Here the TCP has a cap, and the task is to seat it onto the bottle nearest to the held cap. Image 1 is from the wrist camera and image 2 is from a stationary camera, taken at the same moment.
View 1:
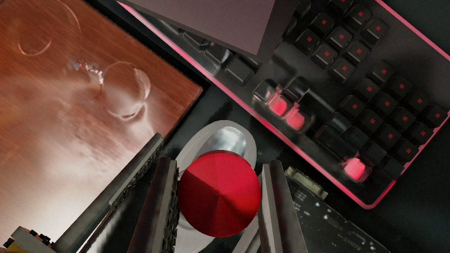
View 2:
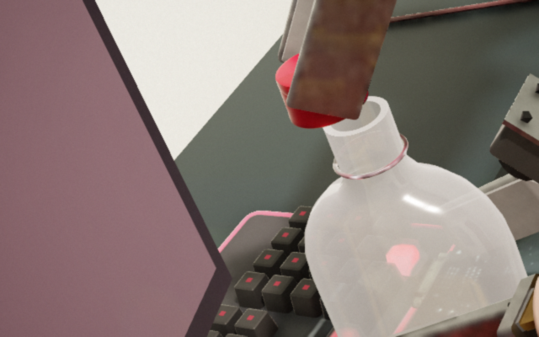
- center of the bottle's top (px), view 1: [192, 206]
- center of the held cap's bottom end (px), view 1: [219, 188]
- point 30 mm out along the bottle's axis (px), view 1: [183, 223]
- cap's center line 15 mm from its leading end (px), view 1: [219, 194]
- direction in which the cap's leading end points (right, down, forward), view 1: [-0.01, 0.03, 1.00]
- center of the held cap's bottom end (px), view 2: [329, 105]
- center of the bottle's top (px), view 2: [355, 116]
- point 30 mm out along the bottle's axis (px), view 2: [328, 45]
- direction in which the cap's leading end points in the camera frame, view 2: [0.34, 0.81, 0.48]
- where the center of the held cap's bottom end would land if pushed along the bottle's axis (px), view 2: [330, 110]
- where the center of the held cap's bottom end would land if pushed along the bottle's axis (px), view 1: [219, 187]
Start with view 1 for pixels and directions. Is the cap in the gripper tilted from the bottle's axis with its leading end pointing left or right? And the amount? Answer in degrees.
left, 1°
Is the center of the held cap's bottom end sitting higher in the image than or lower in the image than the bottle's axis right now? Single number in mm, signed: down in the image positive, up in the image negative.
-7.7
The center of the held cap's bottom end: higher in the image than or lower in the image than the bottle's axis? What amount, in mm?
higher, 7.7 mm
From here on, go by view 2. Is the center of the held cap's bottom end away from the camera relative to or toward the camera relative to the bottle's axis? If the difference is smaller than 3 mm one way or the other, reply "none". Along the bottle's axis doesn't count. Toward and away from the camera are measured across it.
away
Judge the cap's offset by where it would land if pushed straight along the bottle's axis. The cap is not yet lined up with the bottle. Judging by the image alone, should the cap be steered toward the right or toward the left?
Toward the right
